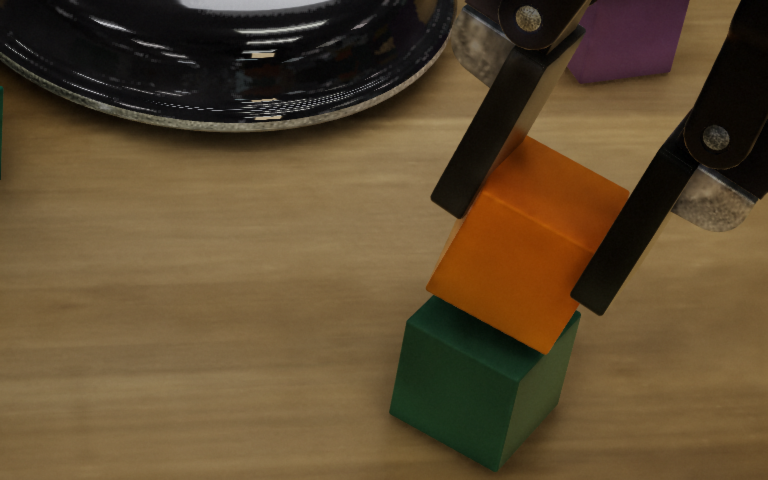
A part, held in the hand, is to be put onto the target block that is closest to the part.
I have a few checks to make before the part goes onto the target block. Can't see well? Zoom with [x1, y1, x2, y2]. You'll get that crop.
[310, 140, 610, 440]
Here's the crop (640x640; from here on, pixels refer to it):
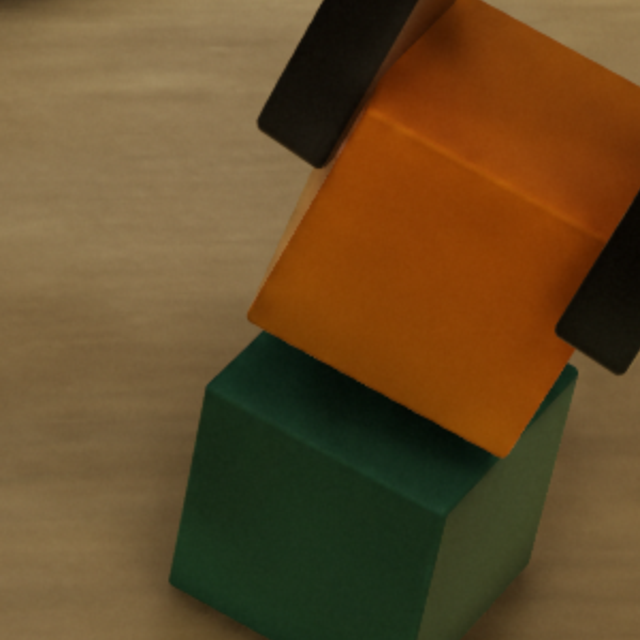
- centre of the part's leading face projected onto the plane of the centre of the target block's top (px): [393, 359]
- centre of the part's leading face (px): [403, 316]
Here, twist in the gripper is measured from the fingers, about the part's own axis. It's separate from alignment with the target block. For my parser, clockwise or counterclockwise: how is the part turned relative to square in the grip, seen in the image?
counterclockwise
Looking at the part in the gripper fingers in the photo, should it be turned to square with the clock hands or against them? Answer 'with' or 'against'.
with
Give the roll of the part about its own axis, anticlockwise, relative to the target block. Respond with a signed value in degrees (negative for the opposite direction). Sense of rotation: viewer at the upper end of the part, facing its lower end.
16
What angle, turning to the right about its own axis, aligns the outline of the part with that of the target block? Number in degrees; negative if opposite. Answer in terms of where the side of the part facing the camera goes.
-16
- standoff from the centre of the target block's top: 5 mm
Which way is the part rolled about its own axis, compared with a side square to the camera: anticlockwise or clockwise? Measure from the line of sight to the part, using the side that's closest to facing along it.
anticlockwise
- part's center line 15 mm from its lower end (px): [477, 195]
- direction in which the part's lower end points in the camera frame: [-0.41, 0.72, 0.56]
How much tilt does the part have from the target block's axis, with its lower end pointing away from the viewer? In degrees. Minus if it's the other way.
-6
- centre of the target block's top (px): [394, 375]
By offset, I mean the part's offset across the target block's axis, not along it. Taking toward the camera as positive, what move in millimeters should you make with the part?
2 mm
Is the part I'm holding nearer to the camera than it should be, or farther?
It's farther than it should be.
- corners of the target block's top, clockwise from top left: [201, 384], [347, 244], [584, 367], [445, 515]
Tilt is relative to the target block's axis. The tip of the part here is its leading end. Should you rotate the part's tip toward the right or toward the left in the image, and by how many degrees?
Toward the right, 15°
